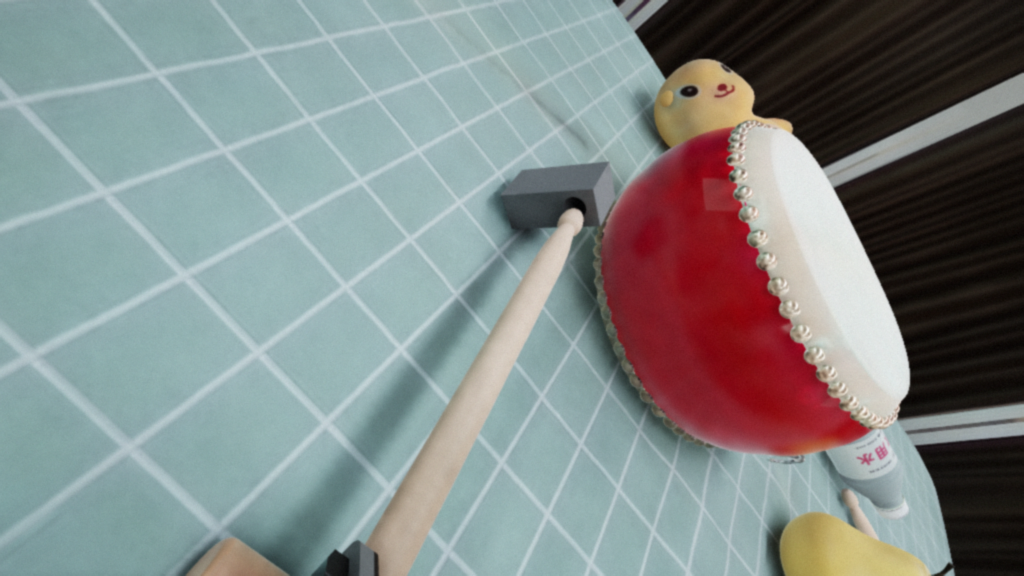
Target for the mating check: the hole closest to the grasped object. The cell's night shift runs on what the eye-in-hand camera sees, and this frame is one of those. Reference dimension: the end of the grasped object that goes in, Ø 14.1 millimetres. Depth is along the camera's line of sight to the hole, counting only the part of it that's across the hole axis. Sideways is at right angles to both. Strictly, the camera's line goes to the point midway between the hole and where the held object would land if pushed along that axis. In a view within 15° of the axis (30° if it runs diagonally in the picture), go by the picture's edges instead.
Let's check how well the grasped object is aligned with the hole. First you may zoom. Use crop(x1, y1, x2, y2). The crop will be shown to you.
crop(530, 170, 630, 270)
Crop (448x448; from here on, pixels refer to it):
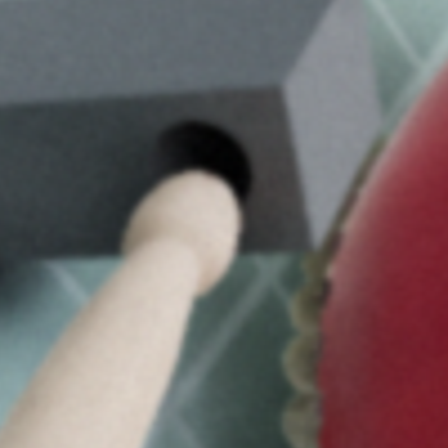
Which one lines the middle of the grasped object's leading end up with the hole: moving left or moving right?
Left
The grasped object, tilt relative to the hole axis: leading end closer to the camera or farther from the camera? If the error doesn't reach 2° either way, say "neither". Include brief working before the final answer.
Leading end at [205, 193]
50 mm back along its center line: [85, 412]
If it were straight, that would be at [77, 410]
The difference has a component of 2.9 px closer to the camera
At about 6.23 px/mm, that's 2.9 / 6.23 = 0.5 mm
Its tail end leans asin(0.5 / 50) = 1° that way, so its leading end points farther from the camera
Final answer: neither
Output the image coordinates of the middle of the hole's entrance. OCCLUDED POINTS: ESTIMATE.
[198, 170]
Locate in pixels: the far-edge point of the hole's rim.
[175, 208]
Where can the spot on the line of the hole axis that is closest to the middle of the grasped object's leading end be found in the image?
[197, 172]
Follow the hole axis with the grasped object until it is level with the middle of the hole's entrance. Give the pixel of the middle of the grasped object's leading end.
[207, 191]
